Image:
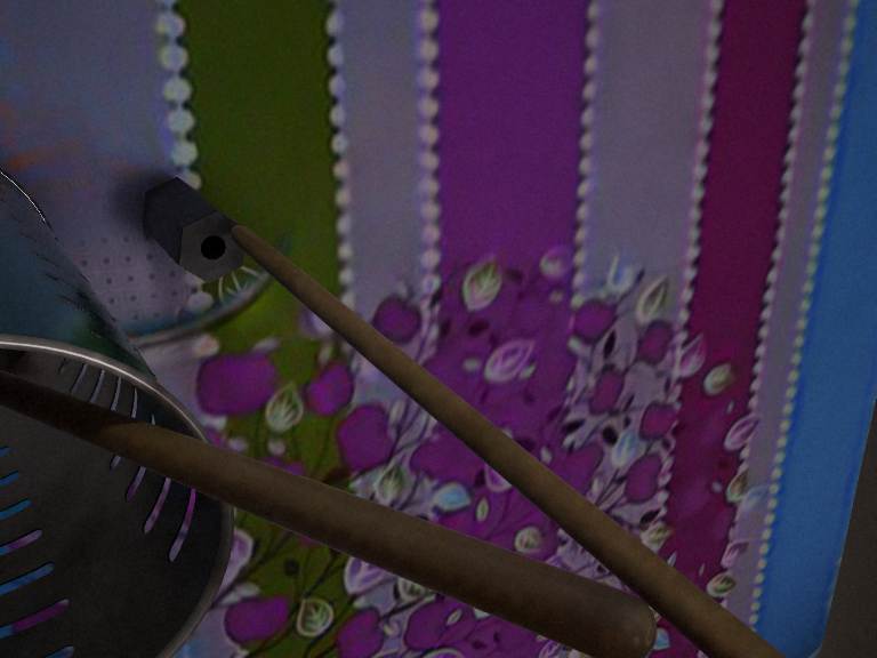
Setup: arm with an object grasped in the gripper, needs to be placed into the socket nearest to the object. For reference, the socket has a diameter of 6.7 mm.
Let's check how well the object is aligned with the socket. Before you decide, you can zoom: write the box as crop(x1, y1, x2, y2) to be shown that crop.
crop(170, 170, 300, 300)
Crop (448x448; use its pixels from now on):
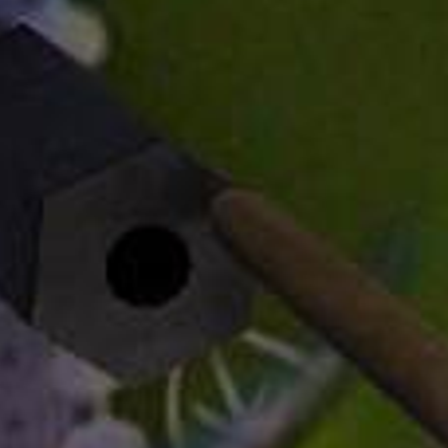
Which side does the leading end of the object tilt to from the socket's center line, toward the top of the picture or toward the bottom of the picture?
Up
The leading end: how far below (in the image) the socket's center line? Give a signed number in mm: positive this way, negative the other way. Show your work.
Leading end at (227, 210), socket at (148, 266)
Gap along the axis ≈ 4.4 mm
Pushed straight in, it lands at (209, 194)
Its miss has a component of 61.4 px toward the top of the picture
Scale that way ≈ 12.45 px/mm
Offset = 61.4 / 12.45 = 4.9 mm
=> -4.9
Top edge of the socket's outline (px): (144, 225)
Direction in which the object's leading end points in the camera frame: [-0.58, -0.43, 0.70]
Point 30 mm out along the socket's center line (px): (281, 392)
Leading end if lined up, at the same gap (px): (166, 283)
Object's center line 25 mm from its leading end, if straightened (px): (344, 310)
